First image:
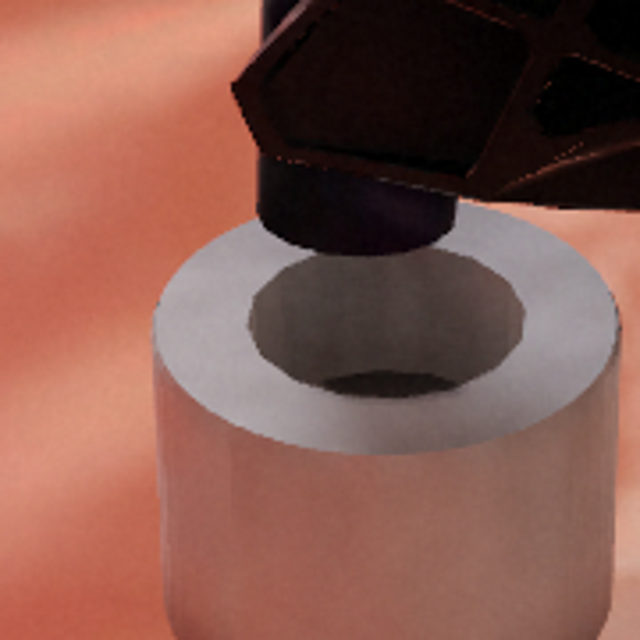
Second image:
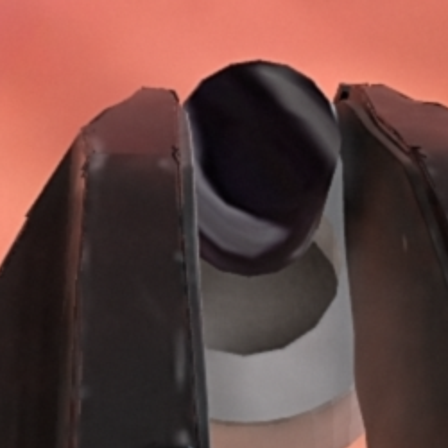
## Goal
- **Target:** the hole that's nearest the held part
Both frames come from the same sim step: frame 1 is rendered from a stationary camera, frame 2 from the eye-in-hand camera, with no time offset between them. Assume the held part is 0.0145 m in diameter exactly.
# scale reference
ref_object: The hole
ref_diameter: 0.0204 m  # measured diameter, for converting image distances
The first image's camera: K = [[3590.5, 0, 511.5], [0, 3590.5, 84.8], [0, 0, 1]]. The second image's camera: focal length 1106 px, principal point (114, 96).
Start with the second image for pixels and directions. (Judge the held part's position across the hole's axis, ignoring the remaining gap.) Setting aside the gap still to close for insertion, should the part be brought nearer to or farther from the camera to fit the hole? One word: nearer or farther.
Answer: nearer

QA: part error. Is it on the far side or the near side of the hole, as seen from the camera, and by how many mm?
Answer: Far side, 2 mm

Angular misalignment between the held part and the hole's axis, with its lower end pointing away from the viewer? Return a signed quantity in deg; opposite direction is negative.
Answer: 1

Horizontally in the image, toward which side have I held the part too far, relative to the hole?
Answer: The right.

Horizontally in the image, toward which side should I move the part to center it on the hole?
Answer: The left.

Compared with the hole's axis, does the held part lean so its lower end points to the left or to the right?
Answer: left
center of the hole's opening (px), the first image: (386, 317)
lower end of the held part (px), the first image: (356, 212)
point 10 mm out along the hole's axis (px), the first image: (386, 204)
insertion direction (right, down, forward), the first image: [-0.01, 0.86, 0.51]
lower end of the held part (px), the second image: (247, 208)
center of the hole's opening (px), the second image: (244, 261)
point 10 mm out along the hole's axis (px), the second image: (236, 225)
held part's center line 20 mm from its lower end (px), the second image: (261, 116)
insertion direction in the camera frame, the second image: [0.18, 0.49, 0.85]
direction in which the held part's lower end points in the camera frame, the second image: [0.05, 0.49, 0.87]
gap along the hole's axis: 0.008 m
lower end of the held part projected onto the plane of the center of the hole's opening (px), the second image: (253, 239)
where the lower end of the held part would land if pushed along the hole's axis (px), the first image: (357, 304)
